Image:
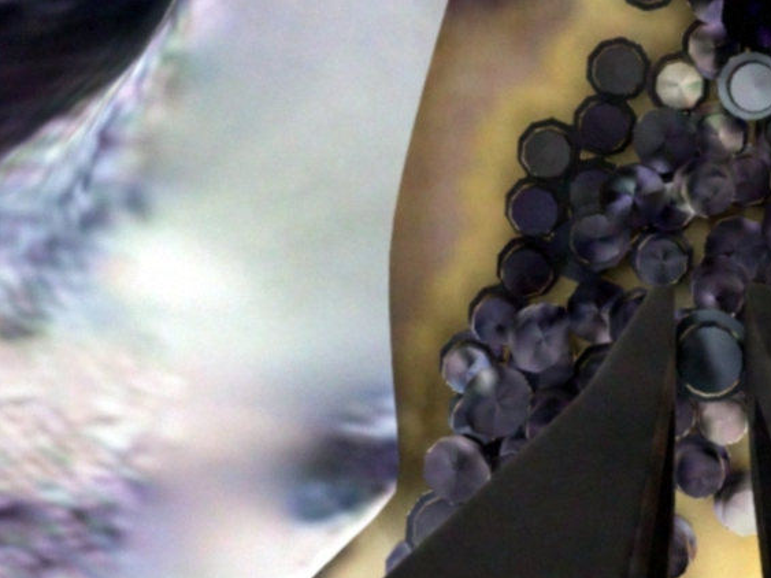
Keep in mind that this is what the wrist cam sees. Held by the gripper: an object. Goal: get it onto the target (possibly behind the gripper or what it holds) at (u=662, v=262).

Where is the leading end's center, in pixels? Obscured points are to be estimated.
[709, 353]

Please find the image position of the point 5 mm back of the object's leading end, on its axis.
[710, 360]

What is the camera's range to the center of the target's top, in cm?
15.6 cm

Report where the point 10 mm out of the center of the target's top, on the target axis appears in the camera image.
[663, 278]

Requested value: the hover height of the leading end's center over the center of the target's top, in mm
35

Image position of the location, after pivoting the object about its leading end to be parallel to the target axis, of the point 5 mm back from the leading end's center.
[712, 368]

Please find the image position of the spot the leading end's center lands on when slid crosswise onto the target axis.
[669, 333]

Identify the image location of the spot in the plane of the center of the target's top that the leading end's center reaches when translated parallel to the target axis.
[692, 278]

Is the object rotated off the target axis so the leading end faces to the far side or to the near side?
Far side

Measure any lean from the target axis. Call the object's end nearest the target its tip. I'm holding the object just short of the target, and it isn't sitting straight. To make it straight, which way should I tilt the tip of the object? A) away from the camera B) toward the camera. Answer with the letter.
B

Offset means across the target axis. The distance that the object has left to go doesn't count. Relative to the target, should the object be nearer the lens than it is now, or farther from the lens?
Nearer

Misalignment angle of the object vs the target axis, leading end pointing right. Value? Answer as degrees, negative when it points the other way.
0.7

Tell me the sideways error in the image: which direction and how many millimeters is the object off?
Right, 5 mm

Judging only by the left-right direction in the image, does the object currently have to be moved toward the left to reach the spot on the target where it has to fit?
Yes
